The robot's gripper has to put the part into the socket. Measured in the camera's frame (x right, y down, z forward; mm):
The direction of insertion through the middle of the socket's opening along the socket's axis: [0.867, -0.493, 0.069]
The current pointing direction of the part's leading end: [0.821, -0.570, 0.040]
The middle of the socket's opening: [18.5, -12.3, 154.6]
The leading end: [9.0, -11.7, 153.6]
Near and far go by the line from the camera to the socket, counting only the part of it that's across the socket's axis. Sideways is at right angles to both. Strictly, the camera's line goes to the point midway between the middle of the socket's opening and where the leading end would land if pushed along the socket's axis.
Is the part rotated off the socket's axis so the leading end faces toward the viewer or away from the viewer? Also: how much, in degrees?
Toward, 1.5°
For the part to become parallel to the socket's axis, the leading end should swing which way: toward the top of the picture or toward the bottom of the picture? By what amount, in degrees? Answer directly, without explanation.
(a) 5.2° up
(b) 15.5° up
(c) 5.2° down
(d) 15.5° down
c
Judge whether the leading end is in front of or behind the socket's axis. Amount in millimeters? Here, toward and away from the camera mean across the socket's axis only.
0 mm
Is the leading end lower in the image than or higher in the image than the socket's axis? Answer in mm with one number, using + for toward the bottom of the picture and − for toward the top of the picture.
-4
